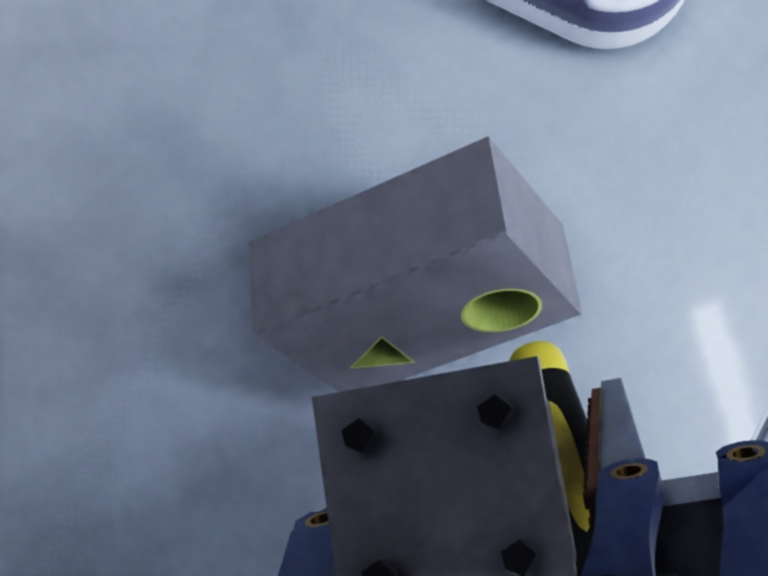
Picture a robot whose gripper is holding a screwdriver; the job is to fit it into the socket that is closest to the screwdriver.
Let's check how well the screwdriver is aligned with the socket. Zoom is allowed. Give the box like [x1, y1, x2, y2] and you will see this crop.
[350, 246, 680, 576]
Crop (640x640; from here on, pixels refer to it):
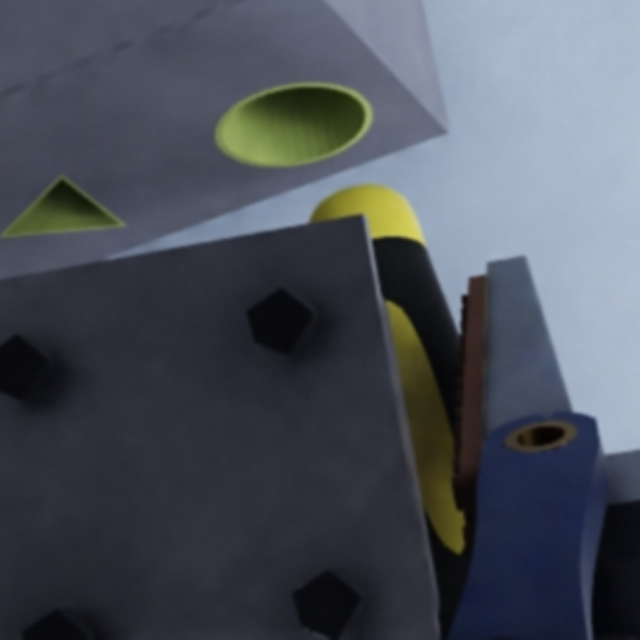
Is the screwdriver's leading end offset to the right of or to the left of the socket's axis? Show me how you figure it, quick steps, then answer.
Leading end at (353, 200), socket at (293, 126)
Gap along the axis ≈ 9.1 mm
Pushed straight in, it lands at (341, 136)
Its miss has a component of 44.7 px to the right
Scale that way ≈ 8.24 px/mm
Offset = 44.7 / 8.24 = 5.4 mm
=> right
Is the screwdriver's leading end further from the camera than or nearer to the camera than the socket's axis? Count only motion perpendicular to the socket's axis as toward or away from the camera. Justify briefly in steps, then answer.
Leading end at (353, 200), socket at (293, 126)
Gap along the axis ≈ 9.1 mm
Pushed straight in, it lands at (341, 136)
Its miss has a component of 19.1 px further from the camera
Scale that way ≈ 4.15 px/mm
Offset = 19.1 / 4.15 = 4.6 mm
=> further
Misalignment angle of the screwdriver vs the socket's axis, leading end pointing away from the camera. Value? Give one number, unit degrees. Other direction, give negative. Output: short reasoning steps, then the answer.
If it were straight, the screwdriver would be seen about 61° from end-on
It's seen about 61° from end-on
Its tail end leans 61 - 61 = 0°
=> 0
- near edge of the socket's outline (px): (286, 88)
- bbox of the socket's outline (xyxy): [222, 86, 365, 163]
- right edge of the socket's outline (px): (365, 113)
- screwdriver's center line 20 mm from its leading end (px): (393, 346)
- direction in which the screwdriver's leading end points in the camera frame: [-0.16, -0.81, 0.56]
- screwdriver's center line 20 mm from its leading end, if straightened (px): (381, 349)
